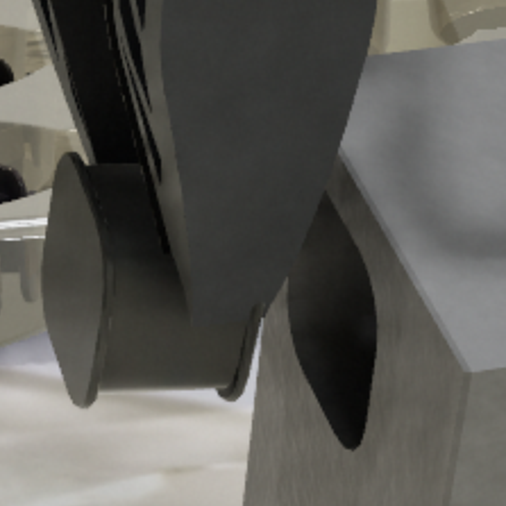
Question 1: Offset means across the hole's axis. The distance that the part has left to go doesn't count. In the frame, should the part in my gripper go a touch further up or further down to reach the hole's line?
down
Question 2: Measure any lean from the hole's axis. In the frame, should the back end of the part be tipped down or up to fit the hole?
down
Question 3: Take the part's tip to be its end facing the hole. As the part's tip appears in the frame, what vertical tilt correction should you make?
Tip tilted up
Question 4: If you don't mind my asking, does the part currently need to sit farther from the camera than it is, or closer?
farther
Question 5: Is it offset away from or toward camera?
Toward
